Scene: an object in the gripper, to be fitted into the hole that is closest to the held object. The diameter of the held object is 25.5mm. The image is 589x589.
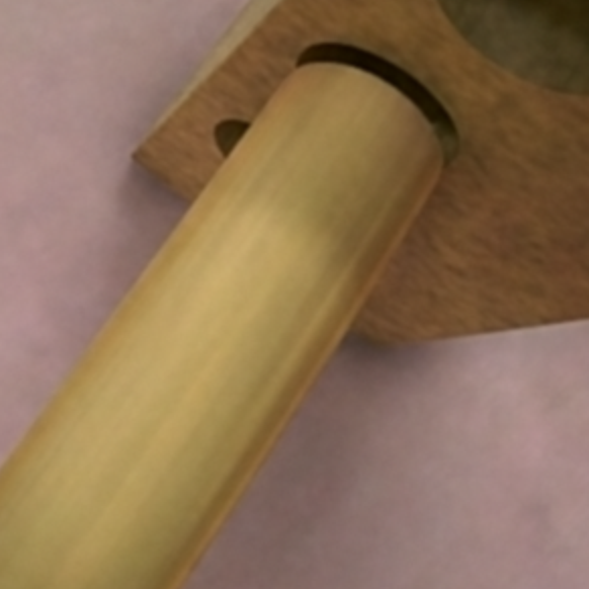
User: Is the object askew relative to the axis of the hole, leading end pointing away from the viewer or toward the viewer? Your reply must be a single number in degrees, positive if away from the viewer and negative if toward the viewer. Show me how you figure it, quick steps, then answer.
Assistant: If it were straight, the object would be seen about 63° from end-on
It's seen about 57° from end-on
Its back end leans 63 - 57 = 6° toward the viewer, so its leading end points away from the viewer
Answer: 6
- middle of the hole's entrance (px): [376, 109]
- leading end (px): [364, 125]
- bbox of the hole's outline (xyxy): [296, 42, 460, 169]
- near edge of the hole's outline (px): [402, 68]
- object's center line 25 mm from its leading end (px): [273, 262]
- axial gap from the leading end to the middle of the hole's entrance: 3.2 mm
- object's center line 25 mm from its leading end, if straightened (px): [269, 267]
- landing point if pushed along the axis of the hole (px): [375, 108]
